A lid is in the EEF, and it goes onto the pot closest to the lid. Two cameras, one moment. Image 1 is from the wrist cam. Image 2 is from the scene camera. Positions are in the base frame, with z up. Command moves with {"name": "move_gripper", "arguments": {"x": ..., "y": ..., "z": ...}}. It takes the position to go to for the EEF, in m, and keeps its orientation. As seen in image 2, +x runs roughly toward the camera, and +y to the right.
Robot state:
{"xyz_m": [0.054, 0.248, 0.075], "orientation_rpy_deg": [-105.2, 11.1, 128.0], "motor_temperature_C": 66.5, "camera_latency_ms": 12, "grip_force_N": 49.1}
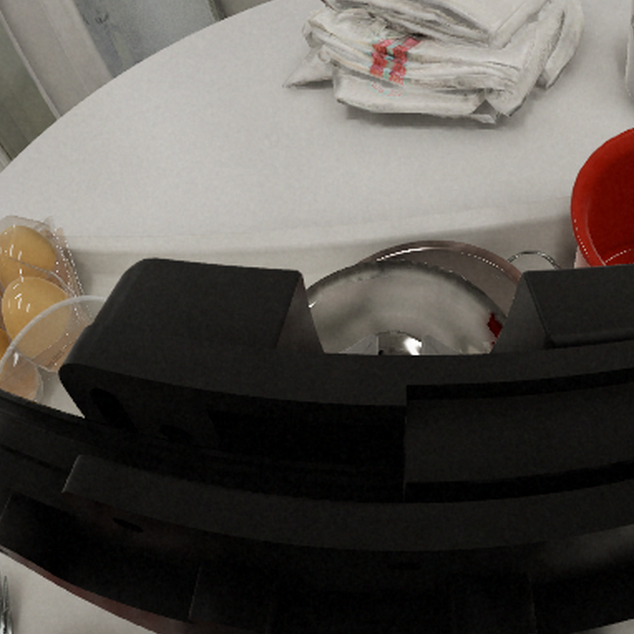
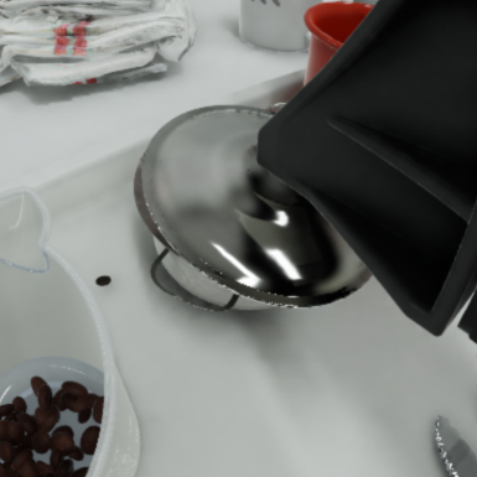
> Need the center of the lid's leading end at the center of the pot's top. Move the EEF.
{"name": "move_gripper", "arguments": {"x": 0.033, "y": 0.242, "z": 0.060}}
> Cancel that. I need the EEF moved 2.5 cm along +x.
{"name": "move_gripper", "arguments": {"x": 0.079, "y": 0.248, "z": 0.075}}
